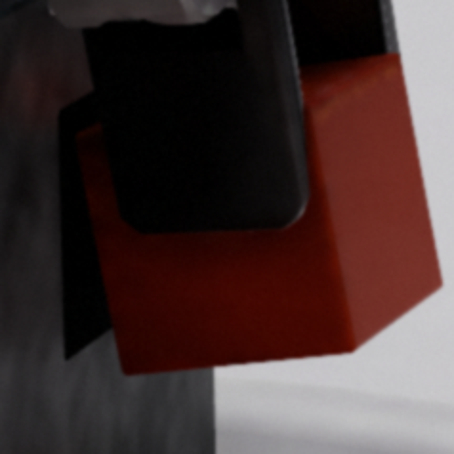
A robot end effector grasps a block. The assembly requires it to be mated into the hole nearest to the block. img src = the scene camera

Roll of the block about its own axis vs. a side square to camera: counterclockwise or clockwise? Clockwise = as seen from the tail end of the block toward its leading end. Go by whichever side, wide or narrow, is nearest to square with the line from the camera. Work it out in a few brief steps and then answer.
Across its leading end, its midline runs from (125,106) to (172,344)
Square to the camera, that would run from (135,103) to (162,348)
So it's rolled about 11° counterclockwise
=> Counterclockwise
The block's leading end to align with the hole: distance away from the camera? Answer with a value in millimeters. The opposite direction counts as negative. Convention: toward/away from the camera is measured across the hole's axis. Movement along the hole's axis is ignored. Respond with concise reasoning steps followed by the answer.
Leading end at (148,225), hole at (112,204)
Gap along the axis ≈ 5.1 mm
Pushed straight in, it lands at (106,222)
Its miss has a component of 3.8 px towards the camera
Scale that way ≈ 3.28 px/mm
Offset = 3.8 / 3.28 = 1.2 mm
=> 1.2
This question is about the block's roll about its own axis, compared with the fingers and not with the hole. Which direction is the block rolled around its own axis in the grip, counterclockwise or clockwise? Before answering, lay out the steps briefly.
Across its leading end, its midline runs from (125,106) to (172,344)
Square in the fingers, that would run from (117,112) to (179,337)
So it's rolled about 9° clockwise
=> Clockwise
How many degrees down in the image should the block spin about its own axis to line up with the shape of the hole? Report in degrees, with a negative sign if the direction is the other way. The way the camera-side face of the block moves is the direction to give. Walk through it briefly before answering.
Across its leading end, its midline runs from (125,106) to (172,344)
Matched to the hole, that would run from (124,106) to (172,343)
So it's rolled about 1° up in the image
=> 1
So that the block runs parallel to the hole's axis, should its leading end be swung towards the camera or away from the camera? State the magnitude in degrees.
Towards, 5°
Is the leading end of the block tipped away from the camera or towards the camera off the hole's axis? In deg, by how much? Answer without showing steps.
Away, 5°
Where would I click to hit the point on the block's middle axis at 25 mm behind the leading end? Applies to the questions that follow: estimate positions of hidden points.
(350,202)
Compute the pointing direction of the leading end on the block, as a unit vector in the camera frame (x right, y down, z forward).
[-0.91, 0.12, 0.40]
